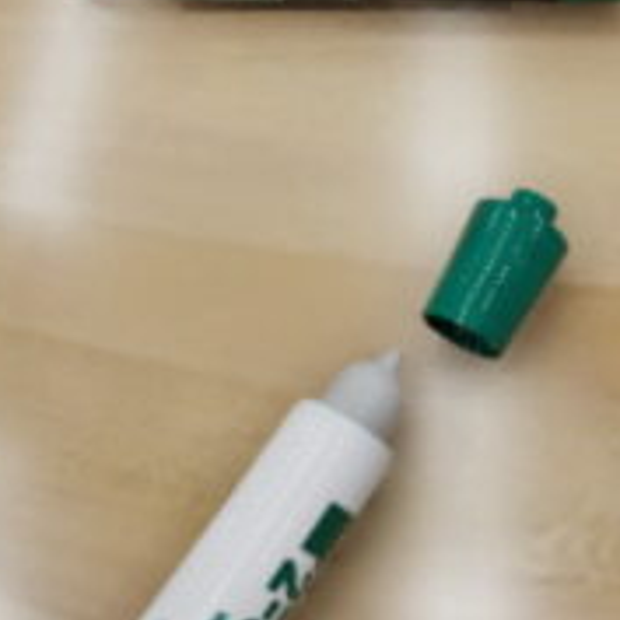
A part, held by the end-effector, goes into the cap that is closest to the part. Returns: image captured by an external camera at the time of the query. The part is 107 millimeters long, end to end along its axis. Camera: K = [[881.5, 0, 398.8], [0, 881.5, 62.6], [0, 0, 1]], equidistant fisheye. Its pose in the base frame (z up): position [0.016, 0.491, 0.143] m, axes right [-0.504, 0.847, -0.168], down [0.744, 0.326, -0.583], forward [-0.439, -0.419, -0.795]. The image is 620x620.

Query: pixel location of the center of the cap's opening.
(460, 336)

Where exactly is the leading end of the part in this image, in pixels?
(398, 350)

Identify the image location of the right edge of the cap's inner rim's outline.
(497, 357)

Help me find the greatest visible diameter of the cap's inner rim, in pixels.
84 px

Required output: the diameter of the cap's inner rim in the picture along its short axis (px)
19 px

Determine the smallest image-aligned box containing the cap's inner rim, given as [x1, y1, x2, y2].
[424, 314, 497, 358]

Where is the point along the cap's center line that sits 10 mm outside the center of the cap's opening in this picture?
(430, 389)

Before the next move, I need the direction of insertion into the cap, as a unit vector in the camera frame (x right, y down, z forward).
[0.50, -0.75, 0.44]

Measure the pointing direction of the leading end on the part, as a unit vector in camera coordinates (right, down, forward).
[0.53, -0.70, 0.49]

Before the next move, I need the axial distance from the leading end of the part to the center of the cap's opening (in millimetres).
6.7 mm

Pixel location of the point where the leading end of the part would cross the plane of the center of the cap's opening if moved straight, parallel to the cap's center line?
(419, 316)

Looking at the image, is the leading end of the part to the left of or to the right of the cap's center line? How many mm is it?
Left, 7.5 mm

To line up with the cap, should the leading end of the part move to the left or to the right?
Right

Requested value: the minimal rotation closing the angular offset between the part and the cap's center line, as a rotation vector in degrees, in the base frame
[0, 4, 1]

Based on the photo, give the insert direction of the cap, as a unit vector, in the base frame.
[-1.00, 0.00, 0.00]

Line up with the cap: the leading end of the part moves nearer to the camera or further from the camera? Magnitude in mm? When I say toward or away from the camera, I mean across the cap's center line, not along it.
Unclear from this view: somewhere between 5.0 mm nearer and 6.0 mm further. A closer look or another angle would help.

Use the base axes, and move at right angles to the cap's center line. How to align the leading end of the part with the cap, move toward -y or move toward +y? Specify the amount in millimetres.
+y, 7.8 mm
